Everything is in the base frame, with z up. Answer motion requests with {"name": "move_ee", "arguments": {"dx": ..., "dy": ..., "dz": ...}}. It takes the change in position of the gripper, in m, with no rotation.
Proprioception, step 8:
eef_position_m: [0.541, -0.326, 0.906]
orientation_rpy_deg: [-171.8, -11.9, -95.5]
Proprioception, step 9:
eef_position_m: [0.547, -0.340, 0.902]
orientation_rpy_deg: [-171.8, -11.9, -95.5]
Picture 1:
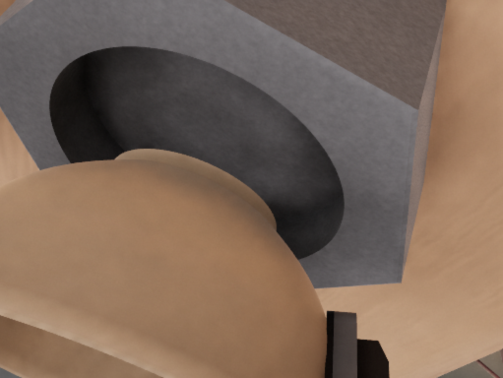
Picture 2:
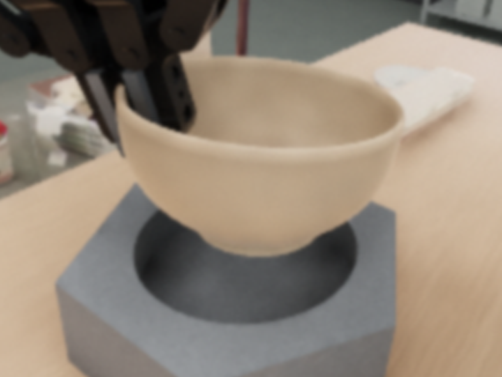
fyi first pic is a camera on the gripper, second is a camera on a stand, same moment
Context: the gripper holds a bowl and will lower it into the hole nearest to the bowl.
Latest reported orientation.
[-171.8, -11.9, -95.5]

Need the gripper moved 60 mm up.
{"name": "move_ee", "arguments": {"dx": 0.000, "dy": 0.000, "dz": 0.060}}

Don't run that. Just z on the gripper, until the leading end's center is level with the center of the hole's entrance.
{"name": "move_ee", "arguments": {"dx": 0.000, "dy": 0.000, "dz": -0.003}}

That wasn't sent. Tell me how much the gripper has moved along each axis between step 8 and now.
[0.006, -0.014, -0.004]
